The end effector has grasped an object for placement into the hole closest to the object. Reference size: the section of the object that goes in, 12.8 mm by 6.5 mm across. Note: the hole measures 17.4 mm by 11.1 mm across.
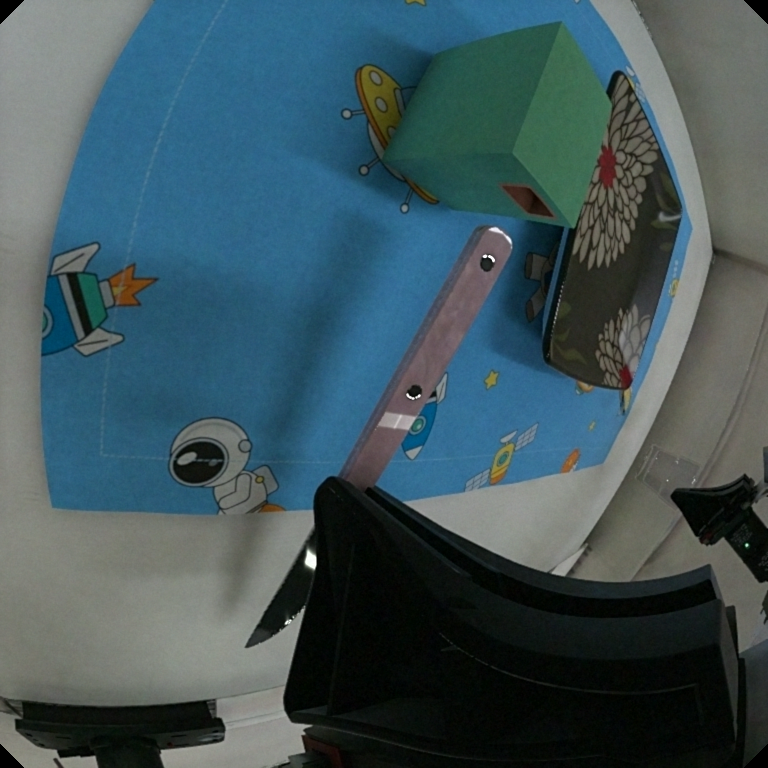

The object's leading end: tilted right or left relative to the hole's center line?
right
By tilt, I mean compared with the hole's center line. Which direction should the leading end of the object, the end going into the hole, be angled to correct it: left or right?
left
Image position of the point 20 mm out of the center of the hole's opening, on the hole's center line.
(506, 256)
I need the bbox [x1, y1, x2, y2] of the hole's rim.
[500, 185, 555, 217]
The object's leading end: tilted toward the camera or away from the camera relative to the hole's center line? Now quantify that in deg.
1° toward
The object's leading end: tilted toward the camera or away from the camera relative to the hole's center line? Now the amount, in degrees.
1° toward
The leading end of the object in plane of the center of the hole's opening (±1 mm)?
no
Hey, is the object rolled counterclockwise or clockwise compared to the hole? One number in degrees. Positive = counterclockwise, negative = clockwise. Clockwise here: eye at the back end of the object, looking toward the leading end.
13
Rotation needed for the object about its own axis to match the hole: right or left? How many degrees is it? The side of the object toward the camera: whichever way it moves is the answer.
13° right
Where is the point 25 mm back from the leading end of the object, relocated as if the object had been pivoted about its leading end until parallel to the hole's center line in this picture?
(468, 301)
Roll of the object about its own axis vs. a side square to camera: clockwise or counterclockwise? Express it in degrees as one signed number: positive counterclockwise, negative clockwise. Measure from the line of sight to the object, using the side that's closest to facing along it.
-34
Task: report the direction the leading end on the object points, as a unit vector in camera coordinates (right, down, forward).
[0.47, -0.85, -0.25]
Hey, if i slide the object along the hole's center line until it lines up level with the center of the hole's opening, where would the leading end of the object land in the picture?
(512, 196)
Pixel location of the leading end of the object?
(499, 229)
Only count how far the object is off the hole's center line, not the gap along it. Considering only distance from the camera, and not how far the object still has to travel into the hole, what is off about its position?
It is too far from the camera
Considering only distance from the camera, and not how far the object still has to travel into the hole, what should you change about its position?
Move it closer to the camera
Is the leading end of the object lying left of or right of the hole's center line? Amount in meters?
0.0054 m left
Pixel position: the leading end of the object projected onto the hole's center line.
(515, 234)
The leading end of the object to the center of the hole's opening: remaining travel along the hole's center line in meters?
0.0123 m
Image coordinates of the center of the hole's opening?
(528, 201)
